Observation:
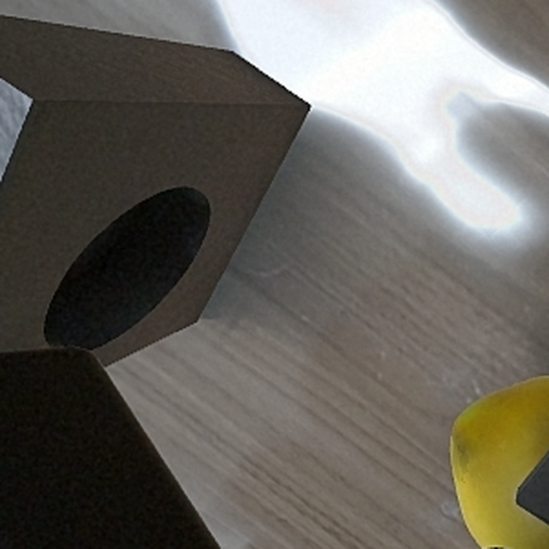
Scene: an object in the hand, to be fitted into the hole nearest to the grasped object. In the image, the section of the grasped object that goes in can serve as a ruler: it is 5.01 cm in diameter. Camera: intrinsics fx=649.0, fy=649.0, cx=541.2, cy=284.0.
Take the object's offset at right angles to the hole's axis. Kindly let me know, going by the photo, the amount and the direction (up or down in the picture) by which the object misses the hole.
Up, 13.0 mm
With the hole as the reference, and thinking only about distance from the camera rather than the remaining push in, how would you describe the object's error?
Closer to the camera than the target
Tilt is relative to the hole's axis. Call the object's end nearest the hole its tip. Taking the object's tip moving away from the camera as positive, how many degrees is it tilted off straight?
-9°
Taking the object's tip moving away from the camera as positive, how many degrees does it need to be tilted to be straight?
9°
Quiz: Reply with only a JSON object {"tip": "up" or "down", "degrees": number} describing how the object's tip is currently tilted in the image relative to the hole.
{"tip": "down", "degrees": 5}
